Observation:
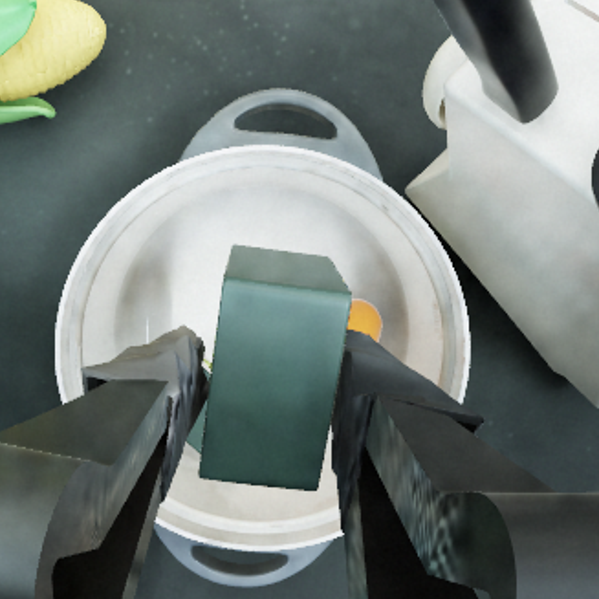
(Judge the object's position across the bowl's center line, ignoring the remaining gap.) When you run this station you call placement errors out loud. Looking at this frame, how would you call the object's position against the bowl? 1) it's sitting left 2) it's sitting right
2
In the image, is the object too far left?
No
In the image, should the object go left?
Yes
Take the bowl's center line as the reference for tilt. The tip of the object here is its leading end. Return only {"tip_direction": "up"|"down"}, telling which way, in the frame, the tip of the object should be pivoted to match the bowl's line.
{"tip_direction": "down"}
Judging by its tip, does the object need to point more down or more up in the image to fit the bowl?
down
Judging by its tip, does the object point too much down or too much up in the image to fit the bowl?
up
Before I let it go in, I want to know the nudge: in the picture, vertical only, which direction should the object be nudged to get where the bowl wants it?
Down
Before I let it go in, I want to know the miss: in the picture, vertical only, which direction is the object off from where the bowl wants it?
Up
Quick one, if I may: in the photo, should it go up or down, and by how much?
Down, 13 mm
